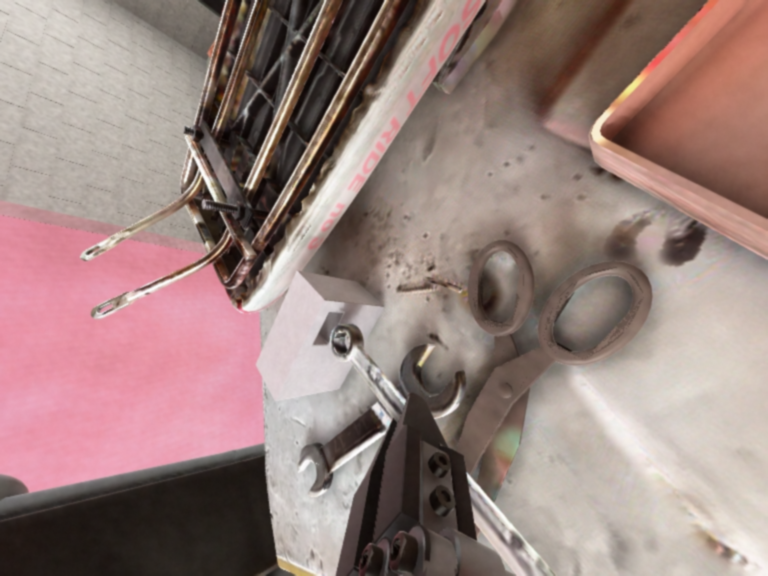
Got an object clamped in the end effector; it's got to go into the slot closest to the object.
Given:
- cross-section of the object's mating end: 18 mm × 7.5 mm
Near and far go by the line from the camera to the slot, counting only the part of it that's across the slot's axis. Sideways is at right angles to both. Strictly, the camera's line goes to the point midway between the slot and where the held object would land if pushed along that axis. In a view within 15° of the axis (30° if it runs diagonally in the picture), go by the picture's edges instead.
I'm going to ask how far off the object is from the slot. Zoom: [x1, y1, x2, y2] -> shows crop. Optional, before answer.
[290, 270, 460, 440]
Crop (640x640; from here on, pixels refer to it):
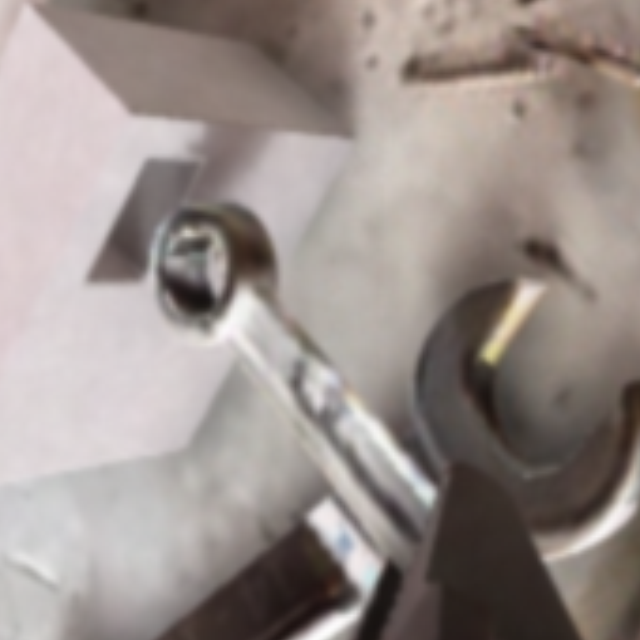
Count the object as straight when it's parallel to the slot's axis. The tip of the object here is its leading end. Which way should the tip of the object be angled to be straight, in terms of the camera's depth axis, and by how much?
Away from the camera, 2°
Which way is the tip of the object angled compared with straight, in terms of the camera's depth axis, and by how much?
Toward the camera, 2°
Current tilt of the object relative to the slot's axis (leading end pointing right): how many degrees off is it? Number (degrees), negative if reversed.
1
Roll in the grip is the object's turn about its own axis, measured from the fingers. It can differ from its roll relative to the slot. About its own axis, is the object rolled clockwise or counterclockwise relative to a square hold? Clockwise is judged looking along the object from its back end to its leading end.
Counterclockwise
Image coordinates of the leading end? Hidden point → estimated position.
(178, 228)
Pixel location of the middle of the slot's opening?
(144, 221)
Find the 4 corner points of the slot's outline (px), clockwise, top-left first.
(146, 157), (202, 161), (142, 280), (84, 282)
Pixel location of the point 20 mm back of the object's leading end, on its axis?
(260, 327)
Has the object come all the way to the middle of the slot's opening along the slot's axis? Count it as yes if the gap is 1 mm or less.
No
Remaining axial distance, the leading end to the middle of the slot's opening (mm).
4.2 mm
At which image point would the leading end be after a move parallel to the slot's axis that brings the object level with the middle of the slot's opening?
(162, 210)
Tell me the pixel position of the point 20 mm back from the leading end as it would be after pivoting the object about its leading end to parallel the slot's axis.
(260, 323)
